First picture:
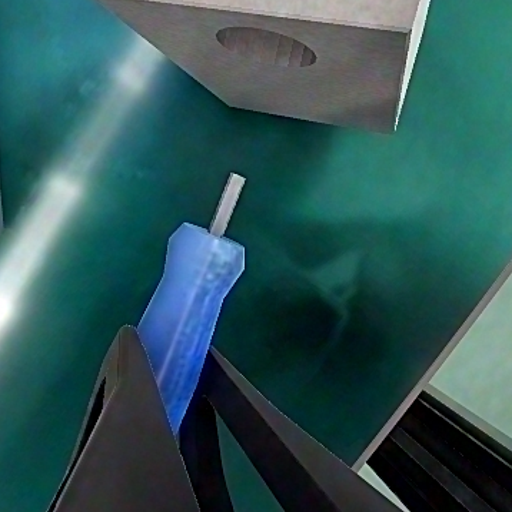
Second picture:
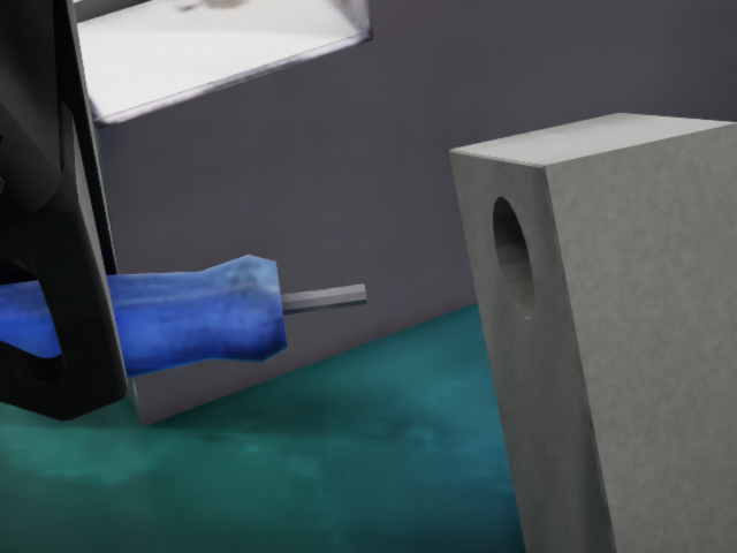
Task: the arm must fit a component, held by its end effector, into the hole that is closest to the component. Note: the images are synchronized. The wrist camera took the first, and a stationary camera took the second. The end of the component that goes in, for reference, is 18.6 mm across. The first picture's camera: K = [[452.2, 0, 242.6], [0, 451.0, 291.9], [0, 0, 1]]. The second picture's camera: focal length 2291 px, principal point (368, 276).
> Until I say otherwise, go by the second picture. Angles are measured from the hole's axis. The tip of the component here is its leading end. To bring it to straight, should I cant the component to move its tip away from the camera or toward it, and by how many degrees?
Tip away from the camera, 9°
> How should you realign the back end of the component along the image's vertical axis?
Tilt it down
